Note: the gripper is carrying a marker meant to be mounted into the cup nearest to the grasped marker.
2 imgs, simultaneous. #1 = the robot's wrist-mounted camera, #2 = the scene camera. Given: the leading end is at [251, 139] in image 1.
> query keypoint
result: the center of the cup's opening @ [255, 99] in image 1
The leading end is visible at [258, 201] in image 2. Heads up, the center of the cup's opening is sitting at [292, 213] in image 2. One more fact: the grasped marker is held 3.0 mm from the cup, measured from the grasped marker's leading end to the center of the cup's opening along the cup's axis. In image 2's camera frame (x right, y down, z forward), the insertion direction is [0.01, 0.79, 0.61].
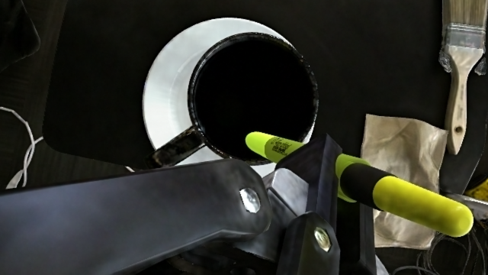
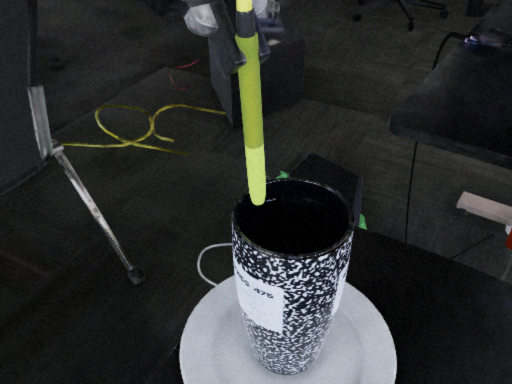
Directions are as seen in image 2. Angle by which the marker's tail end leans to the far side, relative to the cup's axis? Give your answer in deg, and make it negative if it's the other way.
-3

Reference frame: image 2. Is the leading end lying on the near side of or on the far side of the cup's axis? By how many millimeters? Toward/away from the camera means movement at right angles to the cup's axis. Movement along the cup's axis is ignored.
far side, 8 mm

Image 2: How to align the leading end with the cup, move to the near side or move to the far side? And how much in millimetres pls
near side, 8 mm

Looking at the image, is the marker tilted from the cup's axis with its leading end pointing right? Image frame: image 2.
yes

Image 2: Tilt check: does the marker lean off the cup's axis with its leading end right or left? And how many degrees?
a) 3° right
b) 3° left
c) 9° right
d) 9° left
a

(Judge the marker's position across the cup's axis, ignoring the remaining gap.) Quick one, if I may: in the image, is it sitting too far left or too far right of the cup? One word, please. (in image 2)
left

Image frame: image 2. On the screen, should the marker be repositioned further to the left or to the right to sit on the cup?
It should be repositioned further to the right.

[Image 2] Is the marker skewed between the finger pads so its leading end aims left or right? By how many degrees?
0°
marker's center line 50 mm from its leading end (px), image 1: [275, 149]
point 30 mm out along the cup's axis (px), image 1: [264, 96]
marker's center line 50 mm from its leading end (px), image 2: [254, 144]
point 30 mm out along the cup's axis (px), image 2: [294, 178]
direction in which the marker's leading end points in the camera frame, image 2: [0.06, 0.75, 0.65]
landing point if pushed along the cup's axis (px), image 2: [258, 204]
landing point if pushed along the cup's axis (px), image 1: [251, 139]
